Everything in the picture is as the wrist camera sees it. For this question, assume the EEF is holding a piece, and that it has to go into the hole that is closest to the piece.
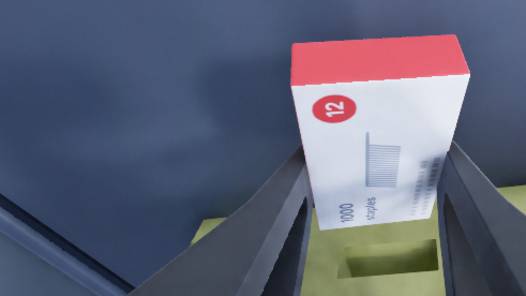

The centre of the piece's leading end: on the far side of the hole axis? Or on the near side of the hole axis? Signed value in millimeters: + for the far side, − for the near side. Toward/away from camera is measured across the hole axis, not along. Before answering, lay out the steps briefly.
Leading end at (373, 206), hole at (387, 258)
Gap along the axis ≈ 27.2 mm
Pushed straight in, it lands at (387, 259)
Its miss has a component of 0.6 px to the near side
Scale that way ≈ 2.27 px/mm
Offset = 0.6 / 2.27 = 0.3 mm
Answer: -0.3
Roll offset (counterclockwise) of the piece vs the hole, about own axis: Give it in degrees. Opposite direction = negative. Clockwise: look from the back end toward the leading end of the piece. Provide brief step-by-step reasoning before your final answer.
Across its leading end, its midline runs from (318, 212) to (426, 200)
Matched to the hole, that would run from (319, 204) to (427, 208)
So it's rolled about 8° counterclockwise
Answer: 8
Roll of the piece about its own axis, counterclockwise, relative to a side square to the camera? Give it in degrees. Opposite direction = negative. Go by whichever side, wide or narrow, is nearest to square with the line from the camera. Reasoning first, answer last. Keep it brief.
Across its leading end, its midline runs from (318, 212) to (426, 200)
Square to the camera, that would run from (319, 204) to (427, 208)
So it's rolled about 9° counterclockwise
Answer: 9
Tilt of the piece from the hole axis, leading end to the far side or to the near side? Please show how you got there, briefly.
If it were straight, the piece would be seen about 46° from end-on
It's seen about 26° from end-on
Its back end leans 46 - 26 = 20° to the near side, so its leading end points to the far side
Answer: far side
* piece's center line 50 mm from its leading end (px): (377, 111)
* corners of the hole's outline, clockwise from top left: (341, 247), (436, 238), (439, 270), (336, 278)
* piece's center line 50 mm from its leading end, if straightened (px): (338, 75)
